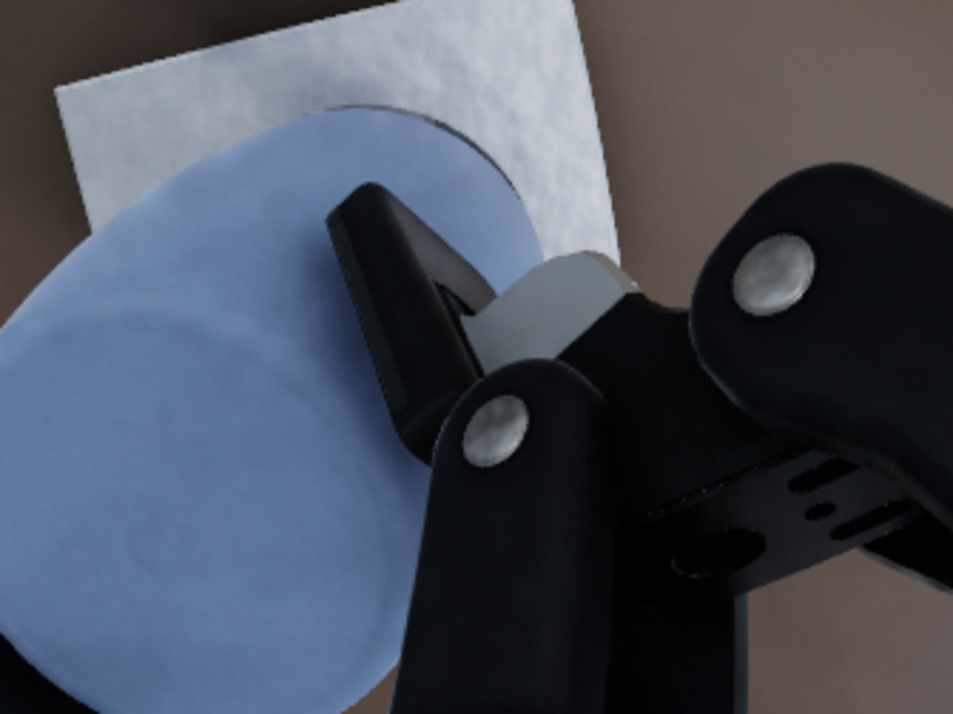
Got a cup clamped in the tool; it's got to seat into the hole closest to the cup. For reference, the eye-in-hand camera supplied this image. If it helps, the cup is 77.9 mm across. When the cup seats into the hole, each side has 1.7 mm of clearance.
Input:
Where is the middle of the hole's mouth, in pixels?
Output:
[365, 277]

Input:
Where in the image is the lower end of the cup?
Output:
[357, 300]

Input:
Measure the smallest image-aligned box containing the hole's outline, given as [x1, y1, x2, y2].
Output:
[198, 104, 536, 431]

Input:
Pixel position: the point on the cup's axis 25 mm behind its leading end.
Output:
[330, 334]

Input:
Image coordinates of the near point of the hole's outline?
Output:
[415, 111]

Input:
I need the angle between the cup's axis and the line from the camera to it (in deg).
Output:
18

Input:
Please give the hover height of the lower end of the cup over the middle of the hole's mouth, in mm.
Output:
28.3

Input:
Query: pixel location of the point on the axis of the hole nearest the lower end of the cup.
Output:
[353, 317]

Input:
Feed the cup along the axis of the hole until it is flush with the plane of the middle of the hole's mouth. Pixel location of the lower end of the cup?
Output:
[369, 262]

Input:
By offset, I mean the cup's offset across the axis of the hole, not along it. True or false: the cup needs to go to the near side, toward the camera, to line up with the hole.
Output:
False

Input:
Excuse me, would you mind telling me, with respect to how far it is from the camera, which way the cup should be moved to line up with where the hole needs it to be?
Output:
Farther from the camera

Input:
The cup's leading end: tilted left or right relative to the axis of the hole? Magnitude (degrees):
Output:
6° right

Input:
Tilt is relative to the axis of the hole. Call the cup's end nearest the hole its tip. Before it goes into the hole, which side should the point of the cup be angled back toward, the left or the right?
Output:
It should be angled back toward the left.

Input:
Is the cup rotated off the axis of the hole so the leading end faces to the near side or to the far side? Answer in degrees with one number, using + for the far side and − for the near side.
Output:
2

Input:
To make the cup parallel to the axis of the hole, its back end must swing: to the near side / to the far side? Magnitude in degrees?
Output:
2° to the far side
